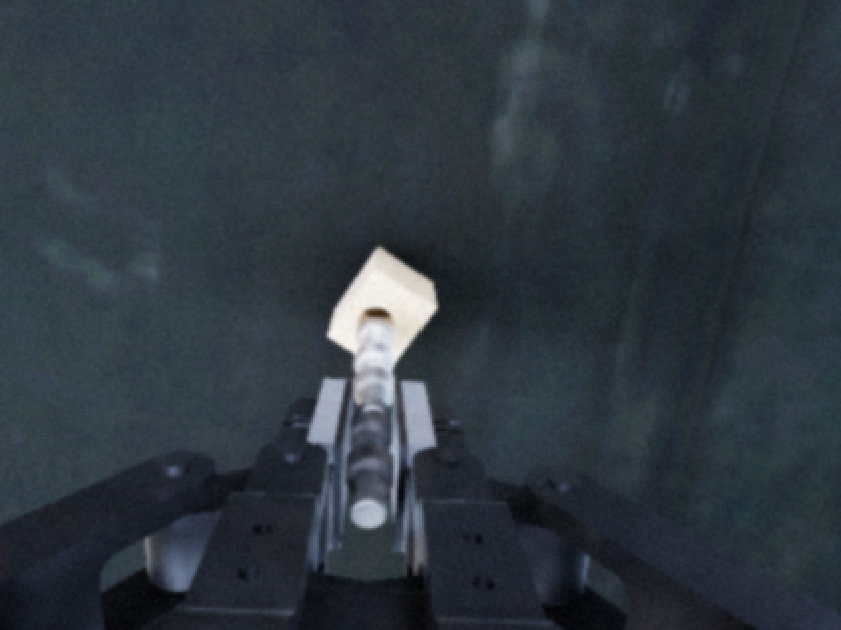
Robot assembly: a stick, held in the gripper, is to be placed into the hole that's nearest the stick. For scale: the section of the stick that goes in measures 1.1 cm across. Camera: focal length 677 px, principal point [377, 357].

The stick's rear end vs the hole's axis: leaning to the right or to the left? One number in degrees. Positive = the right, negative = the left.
2
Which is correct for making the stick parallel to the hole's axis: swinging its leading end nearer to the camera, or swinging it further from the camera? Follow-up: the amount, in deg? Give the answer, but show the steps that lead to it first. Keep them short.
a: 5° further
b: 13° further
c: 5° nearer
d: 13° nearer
If it were straight, the stick would be seen about 21° from end-on
It's seen about 26° from end-on
Its rear end leans 26 - 21 = 5° further from the camera, so its leading end points nearer to the camera
=> a
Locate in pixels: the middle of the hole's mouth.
[376, 325]
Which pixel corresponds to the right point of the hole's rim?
[395, 328]
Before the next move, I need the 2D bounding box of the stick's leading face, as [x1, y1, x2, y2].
[357, 316, 394, 349]
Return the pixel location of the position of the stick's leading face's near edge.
[377, 316]
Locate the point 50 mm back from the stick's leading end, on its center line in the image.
[371, 429]
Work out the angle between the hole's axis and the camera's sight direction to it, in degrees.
20°
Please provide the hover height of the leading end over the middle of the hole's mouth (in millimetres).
4.6 mm
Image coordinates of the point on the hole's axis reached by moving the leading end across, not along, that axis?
[375, 331]
